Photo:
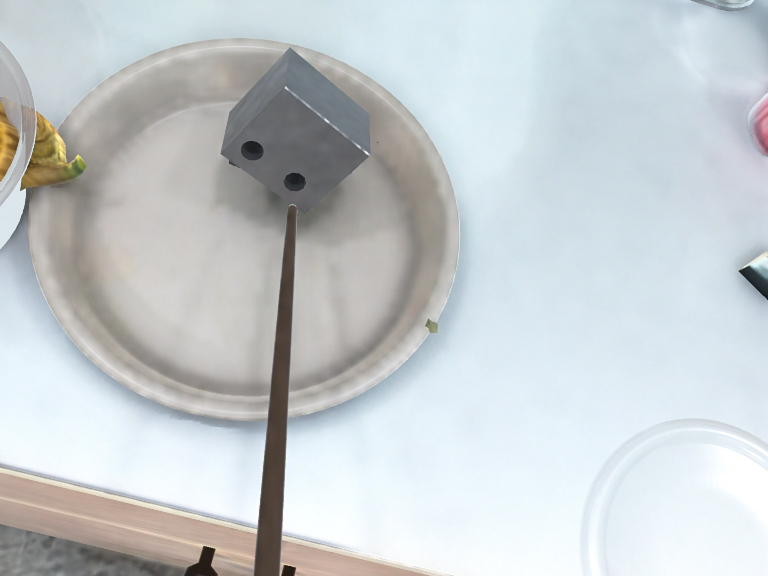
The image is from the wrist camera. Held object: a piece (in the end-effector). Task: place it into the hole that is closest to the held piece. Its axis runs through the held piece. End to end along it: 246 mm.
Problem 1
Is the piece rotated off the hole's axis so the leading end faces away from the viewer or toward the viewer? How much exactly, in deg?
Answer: 3° toward

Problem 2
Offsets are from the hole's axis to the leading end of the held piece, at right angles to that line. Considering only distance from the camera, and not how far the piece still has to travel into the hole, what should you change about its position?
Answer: Move it farther from the camera

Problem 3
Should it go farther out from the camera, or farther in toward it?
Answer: Farther out from the camera, 1.9 mm.

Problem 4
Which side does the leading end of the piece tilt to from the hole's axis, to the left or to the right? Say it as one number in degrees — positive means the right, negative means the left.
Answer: -1

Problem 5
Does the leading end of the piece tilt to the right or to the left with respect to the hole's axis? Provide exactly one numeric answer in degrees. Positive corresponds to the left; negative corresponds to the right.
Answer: 1
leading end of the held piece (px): [292, 207]
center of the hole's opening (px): [294, 182]
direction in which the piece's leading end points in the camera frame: [-0.04, -0.71, 0.71]
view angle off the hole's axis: 34°

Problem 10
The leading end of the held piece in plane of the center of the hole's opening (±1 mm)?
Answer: no
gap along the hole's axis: 20.7 mm
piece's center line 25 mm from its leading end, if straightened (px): [289, 245]
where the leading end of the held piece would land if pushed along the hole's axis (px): [294, 178]
